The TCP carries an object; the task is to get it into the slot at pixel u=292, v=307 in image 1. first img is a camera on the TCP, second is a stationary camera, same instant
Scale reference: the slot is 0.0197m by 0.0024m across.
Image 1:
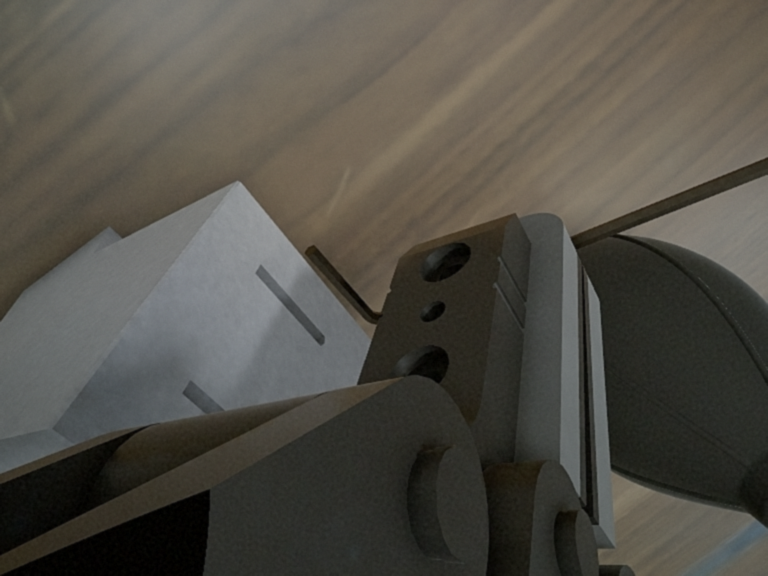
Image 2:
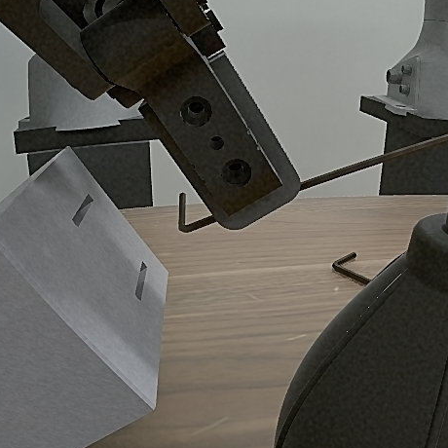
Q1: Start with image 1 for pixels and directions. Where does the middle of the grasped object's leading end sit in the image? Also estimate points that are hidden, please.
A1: [338, 292]
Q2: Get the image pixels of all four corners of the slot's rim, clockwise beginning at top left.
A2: [260, 264], [326, 338], [322, 347], [255, 273]
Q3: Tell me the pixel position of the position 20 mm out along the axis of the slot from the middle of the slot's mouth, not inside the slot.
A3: [384, 279]
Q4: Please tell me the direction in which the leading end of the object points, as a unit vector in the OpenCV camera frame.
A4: [-0.86, 0.36, 0.37]
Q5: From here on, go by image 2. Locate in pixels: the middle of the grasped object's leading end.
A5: [177, 214]
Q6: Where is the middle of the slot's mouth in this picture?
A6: [141, 280]
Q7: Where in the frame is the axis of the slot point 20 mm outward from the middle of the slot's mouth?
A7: [201, 241]
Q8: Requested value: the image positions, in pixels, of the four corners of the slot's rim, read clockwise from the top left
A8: [142, 260], [147, 266], [140, 301], [134, 295]
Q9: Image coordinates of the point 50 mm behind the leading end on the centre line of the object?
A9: [354, 149]
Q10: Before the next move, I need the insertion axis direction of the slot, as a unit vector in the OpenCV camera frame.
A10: [-0.86, 0.49, 0.15]
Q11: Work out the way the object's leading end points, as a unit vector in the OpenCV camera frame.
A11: [-0.94, 0.34, 0.06]
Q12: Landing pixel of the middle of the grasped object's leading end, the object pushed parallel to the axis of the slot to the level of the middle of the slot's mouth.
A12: [125, 249]
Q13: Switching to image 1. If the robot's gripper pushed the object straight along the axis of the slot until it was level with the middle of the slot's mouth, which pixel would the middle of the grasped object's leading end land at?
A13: [254, 319]
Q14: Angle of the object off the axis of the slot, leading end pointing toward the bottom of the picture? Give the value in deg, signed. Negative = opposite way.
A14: 5.4
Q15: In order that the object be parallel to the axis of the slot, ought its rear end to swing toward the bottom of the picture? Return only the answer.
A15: Yes
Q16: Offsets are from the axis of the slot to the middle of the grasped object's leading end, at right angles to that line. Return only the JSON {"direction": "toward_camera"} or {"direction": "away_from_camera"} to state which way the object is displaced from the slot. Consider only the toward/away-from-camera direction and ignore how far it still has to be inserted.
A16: {"direction": "toward_camera"}
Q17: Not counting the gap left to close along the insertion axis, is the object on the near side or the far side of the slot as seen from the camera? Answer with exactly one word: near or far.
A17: near
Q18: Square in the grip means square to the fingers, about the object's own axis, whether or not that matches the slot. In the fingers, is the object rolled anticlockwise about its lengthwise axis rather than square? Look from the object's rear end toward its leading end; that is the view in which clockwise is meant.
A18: Yes
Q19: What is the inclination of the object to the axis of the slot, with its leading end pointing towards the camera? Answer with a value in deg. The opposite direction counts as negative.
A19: 10.0
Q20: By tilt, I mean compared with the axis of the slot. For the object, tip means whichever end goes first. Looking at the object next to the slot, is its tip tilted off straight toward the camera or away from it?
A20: Its tip is tilted off toward the camera.
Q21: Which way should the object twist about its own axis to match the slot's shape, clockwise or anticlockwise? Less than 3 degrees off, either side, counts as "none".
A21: Clockwise
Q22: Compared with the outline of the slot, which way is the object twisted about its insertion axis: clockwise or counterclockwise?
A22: It's twisted counterclockwise.
